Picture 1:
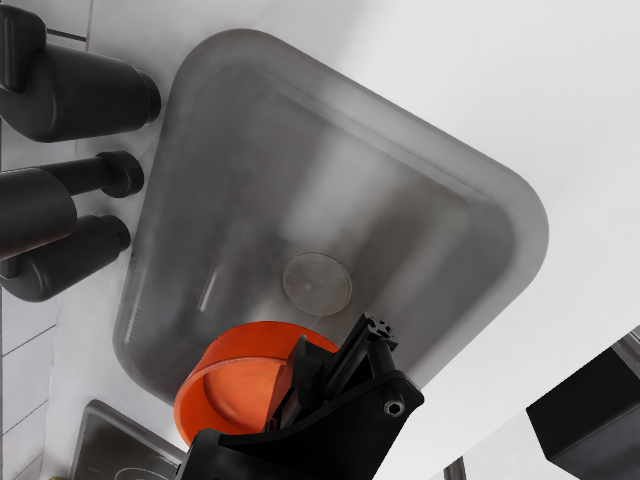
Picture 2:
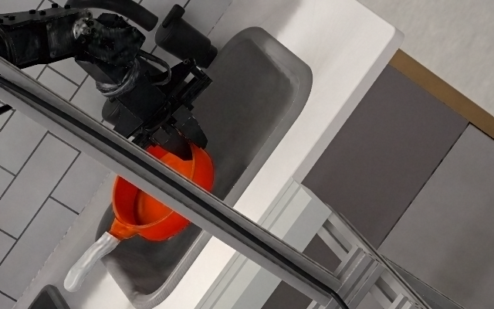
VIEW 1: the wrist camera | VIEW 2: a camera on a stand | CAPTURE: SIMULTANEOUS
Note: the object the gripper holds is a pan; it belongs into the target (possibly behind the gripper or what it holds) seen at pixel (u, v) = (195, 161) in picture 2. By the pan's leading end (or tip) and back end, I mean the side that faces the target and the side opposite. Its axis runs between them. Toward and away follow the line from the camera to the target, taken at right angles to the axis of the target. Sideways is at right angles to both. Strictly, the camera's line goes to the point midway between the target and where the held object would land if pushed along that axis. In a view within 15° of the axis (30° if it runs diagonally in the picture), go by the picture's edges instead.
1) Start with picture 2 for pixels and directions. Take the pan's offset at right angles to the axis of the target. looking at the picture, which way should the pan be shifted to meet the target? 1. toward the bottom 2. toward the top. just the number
2
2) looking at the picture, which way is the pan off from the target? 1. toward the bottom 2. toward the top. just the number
1
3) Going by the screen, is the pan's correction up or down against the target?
The correction is up on the screen.
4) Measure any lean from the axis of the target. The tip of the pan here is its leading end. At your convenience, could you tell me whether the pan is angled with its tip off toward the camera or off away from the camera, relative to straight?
Away
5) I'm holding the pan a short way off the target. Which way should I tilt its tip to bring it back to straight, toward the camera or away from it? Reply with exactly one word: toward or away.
toward
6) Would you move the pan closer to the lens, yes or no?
No
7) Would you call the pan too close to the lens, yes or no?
Yes
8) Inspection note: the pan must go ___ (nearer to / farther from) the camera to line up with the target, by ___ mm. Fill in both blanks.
Farther from, 16.3 mm
